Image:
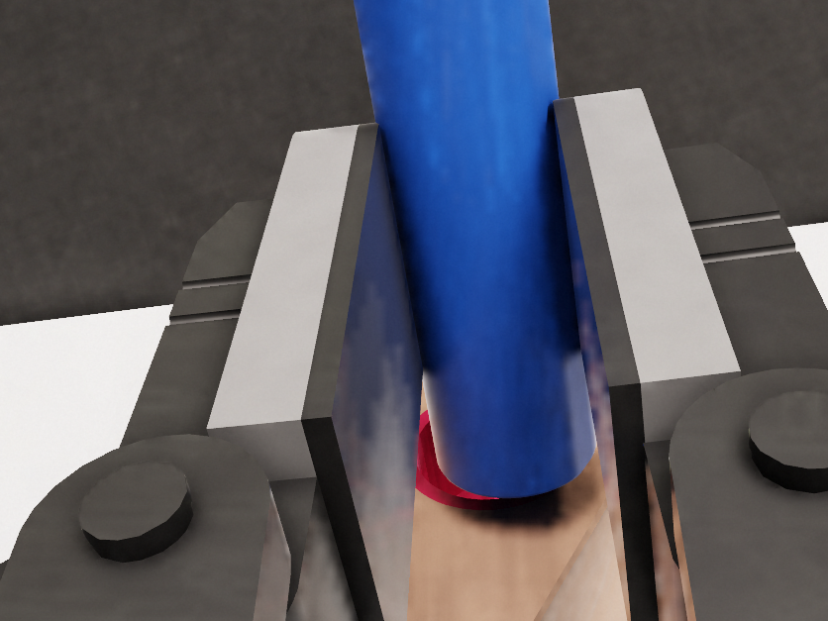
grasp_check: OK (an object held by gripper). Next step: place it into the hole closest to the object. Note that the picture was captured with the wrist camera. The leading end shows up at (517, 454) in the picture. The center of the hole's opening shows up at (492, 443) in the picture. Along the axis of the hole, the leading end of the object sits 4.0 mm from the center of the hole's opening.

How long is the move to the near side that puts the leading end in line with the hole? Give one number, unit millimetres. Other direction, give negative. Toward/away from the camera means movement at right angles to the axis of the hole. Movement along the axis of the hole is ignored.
-6
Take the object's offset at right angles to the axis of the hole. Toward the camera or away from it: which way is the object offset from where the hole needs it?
Toward
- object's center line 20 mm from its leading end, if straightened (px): (489, 267)
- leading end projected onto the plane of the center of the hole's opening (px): (521, 486)
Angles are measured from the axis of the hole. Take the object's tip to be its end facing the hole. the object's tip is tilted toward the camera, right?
yes
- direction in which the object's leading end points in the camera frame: [0.14, 0.89, 0.43]
